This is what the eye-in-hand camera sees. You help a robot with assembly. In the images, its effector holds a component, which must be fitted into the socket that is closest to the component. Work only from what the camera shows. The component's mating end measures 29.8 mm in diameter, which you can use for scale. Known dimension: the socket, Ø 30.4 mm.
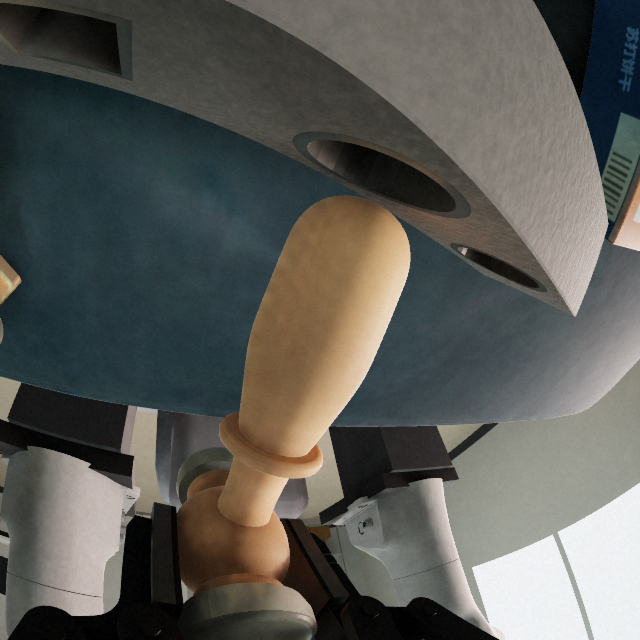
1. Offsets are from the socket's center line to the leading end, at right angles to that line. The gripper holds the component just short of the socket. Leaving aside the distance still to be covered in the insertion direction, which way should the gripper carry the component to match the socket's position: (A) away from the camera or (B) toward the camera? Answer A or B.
B
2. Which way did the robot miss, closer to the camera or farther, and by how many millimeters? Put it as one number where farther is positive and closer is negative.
+18.7 mm
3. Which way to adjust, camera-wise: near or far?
Near.
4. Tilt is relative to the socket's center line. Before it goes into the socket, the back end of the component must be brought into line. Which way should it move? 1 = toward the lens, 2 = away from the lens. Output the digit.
2
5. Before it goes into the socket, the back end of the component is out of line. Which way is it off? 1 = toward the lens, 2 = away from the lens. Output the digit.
1
